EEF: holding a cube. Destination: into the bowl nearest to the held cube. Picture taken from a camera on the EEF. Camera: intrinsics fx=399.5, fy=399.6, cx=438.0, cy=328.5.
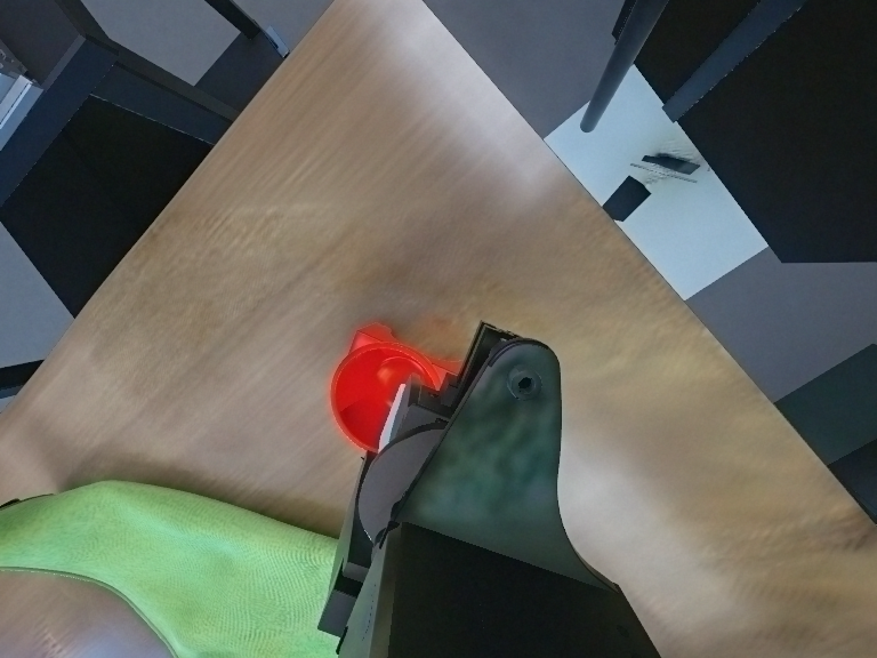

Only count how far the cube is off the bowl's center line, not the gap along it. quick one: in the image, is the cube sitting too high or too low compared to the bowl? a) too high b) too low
b

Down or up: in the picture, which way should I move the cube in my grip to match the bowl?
up

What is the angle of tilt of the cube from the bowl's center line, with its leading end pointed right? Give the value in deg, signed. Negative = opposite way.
-16

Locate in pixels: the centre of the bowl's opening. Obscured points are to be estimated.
[385, 401]

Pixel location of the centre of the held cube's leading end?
[420, 420]

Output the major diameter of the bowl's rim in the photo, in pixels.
107 px

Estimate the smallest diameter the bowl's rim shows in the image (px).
98 px

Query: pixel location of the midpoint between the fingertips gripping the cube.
[424, 438]

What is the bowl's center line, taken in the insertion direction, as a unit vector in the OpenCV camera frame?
[0.18, -0.15, 0.97]

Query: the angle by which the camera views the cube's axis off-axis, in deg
24 degrees

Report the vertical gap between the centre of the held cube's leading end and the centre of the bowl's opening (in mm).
8.3 mm

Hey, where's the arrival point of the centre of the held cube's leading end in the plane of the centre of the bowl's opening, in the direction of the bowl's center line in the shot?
[425, 412]

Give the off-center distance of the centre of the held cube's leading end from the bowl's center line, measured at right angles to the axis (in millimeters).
16.6 mm
